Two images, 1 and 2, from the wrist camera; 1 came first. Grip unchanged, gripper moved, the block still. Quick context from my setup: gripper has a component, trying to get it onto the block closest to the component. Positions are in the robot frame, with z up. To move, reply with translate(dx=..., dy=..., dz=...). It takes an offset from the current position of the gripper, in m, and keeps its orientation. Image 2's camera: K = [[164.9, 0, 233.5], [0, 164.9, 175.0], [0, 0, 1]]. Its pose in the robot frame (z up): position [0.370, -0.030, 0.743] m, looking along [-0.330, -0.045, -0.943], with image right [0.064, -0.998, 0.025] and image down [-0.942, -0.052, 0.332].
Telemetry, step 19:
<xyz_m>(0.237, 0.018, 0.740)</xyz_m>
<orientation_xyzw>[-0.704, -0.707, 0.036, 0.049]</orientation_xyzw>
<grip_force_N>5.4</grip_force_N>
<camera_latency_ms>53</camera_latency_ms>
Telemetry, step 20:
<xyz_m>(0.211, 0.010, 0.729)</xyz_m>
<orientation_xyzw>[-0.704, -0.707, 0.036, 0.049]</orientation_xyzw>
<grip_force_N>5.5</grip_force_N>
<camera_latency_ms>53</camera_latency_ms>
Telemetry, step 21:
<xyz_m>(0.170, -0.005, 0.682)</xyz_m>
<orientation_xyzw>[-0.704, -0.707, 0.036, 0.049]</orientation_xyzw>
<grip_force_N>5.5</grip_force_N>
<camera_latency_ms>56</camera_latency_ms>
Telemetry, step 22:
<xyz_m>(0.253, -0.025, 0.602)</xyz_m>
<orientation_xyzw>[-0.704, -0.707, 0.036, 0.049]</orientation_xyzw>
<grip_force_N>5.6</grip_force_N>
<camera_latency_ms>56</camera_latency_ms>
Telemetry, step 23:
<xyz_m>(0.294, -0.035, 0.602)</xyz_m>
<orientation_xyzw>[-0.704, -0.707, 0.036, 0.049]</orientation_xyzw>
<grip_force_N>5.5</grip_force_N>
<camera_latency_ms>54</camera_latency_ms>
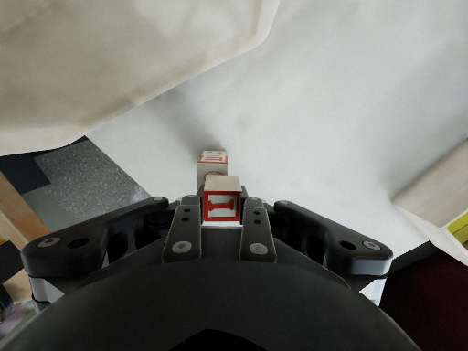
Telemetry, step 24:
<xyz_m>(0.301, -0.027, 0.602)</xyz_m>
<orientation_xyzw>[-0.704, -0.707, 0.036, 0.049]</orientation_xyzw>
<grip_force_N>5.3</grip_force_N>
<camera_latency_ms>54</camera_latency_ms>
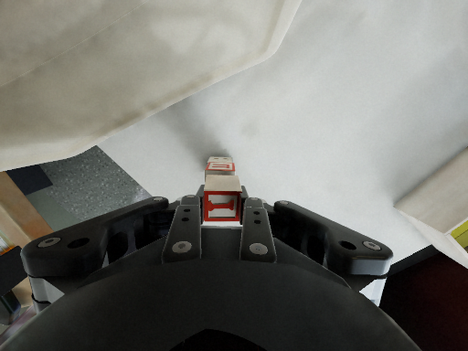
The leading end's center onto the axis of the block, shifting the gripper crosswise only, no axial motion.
translate(dx=0.002, dy=0.003, dz=0.000)
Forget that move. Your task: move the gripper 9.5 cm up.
translate(dx=0.000, dy=0.000, dz=0.095)
